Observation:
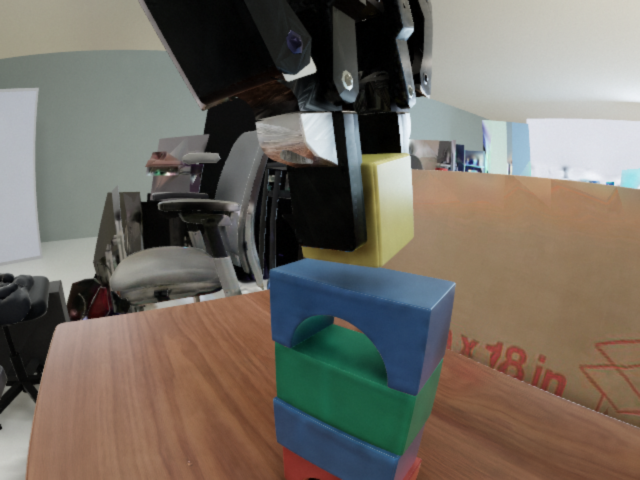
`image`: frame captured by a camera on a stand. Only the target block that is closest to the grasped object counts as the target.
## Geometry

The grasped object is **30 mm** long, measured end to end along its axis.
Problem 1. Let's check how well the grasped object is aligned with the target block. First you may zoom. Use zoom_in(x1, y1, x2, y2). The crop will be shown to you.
zoom_in(170, 150, 500, 480)
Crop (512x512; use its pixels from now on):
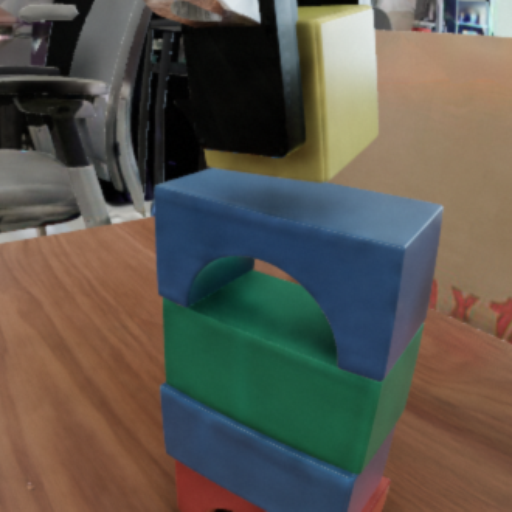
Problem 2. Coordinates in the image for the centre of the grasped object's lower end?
(295, 151)
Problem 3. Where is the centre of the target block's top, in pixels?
(295, 195)
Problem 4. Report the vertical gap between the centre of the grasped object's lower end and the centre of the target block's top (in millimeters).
9.6
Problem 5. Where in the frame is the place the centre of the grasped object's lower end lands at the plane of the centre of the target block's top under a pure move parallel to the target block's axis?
(293, 194)
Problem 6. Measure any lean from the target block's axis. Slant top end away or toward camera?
away
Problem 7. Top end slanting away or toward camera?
toward
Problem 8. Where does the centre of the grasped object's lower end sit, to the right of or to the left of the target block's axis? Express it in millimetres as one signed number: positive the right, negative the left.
-0.5
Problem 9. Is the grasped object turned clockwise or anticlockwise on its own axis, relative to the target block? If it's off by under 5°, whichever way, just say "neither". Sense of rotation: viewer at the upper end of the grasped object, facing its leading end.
neither
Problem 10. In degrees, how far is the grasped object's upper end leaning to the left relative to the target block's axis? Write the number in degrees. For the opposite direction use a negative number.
7
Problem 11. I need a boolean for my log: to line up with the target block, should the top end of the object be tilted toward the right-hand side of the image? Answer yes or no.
yes
